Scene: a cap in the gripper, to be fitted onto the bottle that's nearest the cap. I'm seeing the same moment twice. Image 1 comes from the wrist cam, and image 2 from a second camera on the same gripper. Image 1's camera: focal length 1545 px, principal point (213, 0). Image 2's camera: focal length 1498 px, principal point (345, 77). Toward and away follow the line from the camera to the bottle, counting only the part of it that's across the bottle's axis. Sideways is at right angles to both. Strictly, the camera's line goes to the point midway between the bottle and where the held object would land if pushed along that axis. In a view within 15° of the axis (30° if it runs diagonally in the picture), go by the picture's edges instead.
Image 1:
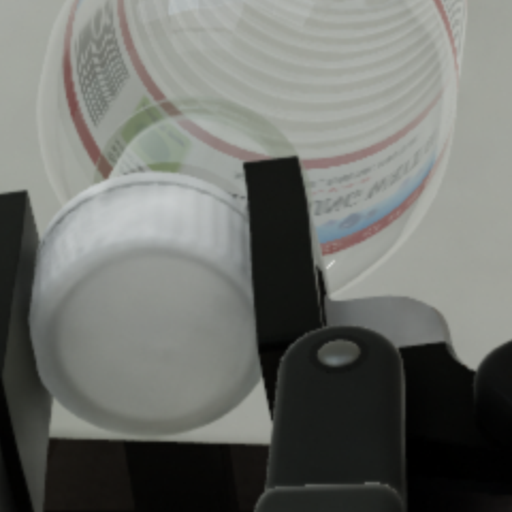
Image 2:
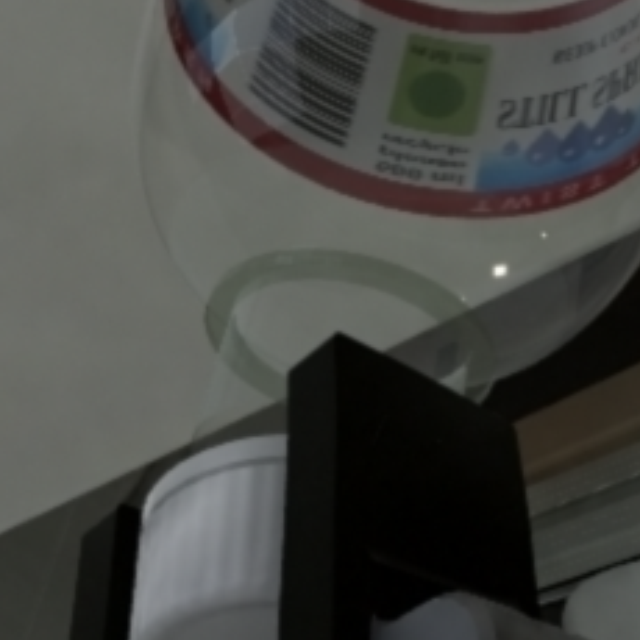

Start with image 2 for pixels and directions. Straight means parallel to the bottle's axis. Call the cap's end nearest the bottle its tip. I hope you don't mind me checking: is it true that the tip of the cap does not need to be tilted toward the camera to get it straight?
No
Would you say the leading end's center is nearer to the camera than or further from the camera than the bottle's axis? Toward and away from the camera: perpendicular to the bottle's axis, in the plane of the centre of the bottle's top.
Further
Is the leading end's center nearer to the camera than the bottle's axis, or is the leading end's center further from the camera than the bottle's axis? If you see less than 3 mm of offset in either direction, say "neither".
neither
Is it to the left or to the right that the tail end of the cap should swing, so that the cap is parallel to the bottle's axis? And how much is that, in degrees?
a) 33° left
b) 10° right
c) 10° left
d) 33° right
c
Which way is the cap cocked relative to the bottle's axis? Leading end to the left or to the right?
Left
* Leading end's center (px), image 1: (152, 272)
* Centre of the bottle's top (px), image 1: (200, 203)
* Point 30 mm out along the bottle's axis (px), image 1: (147, 320)
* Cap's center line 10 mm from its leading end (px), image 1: (151, 319)
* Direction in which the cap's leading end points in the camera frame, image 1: [-0.02, -0.38, 0.92]
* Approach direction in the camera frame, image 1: [0.19, -0.33, 0.93]
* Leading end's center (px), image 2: (293, 527)
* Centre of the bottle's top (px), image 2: (347, 352)
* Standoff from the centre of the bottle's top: 18.3 mm
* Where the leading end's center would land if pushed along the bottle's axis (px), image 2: (335, 360)
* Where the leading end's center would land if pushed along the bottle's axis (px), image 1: (184, 205)
